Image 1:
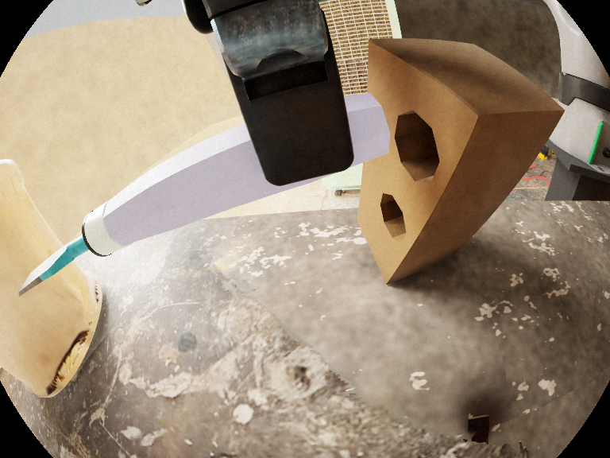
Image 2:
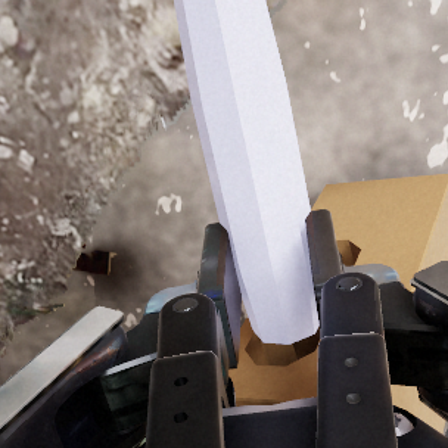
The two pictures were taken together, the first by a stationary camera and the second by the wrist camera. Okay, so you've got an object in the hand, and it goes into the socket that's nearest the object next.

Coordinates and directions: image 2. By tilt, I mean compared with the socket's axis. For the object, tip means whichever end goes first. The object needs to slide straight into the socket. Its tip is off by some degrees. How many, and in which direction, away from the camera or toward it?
2 degrees, toward the camera.

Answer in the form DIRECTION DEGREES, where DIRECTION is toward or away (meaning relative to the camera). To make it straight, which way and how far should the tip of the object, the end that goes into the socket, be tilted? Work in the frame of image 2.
away 2

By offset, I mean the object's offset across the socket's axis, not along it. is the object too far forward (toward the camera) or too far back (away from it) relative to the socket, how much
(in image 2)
too far forward, 9.3 mm

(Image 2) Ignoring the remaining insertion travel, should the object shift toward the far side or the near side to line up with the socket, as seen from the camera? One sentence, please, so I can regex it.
It should shift toward the far side.

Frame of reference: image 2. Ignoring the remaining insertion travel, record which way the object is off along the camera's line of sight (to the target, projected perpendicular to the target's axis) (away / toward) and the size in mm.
Toward, 9.3 mm

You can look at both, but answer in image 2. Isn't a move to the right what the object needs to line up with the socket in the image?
No

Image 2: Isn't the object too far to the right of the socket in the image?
Yes

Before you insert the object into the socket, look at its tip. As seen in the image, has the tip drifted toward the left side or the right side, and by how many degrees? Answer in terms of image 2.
The left side, 6 degrees
